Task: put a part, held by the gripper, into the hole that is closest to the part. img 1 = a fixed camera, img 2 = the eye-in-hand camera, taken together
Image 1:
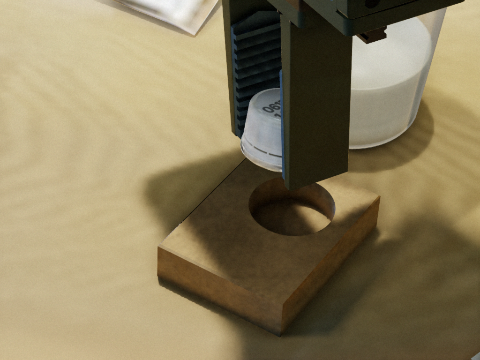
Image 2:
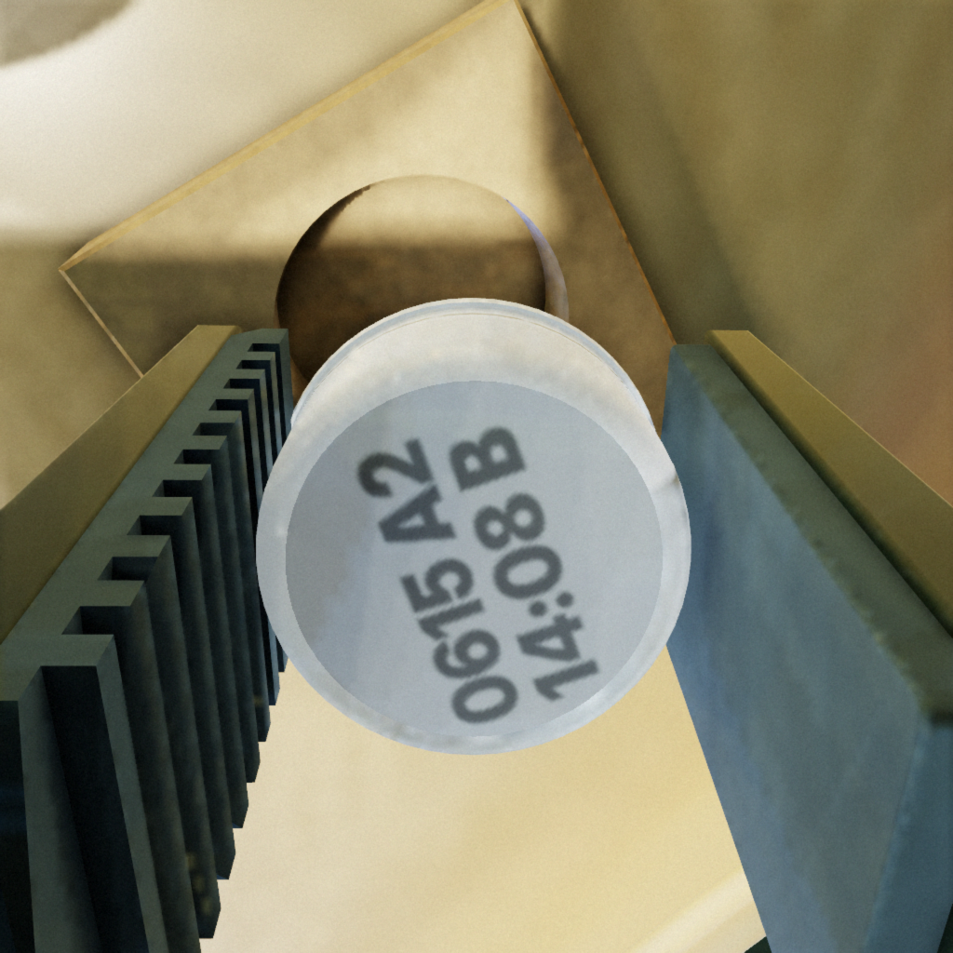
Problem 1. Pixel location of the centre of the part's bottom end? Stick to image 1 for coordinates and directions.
(283, 152)
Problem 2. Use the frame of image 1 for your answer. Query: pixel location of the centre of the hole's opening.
(292, 205)
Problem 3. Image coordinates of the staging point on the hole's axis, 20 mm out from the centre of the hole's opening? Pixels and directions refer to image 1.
(295, 166)
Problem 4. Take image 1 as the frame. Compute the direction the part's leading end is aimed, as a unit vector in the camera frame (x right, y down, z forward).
[-0.11, 0.86, 0.50]
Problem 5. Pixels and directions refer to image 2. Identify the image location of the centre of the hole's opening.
(424, 328)
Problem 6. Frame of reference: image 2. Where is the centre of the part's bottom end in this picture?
(471, 486)
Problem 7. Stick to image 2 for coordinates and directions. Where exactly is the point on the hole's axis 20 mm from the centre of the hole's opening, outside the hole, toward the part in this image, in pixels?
(448, 385)
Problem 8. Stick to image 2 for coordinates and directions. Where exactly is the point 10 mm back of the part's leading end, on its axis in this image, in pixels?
(472, 522)
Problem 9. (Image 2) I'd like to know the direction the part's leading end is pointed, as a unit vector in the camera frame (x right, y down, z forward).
[-0.02, -0.26, 0.97]
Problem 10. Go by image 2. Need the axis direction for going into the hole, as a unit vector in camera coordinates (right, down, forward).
[-0.16, -0.40, 0.90]
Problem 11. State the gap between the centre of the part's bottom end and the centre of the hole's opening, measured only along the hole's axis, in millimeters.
29.5
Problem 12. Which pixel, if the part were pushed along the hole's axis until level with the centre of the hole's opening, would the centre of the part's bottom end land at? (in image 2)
(431, 380)
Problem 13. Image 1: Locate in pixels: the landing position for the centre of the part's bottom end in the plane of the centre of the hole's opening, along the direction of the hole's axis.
(278, 211)
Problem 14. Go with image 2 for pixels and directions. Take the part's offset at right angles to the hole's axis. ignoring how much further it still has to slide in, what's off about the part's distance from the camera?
it's too far
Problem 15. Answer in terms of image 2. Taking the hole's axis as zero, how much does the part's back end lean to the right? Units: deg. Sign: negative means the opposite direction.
-5
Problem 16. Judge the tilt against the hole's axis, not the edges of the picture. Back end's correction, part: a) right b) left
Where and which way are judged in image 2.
a
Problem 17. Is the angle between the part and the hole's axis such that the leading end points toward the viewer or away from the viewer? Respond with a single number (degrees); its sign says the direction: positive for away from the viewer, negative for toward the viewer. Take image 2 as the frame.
+11
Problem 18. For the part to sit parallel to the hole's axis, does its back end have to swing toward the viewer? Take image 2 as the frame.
No
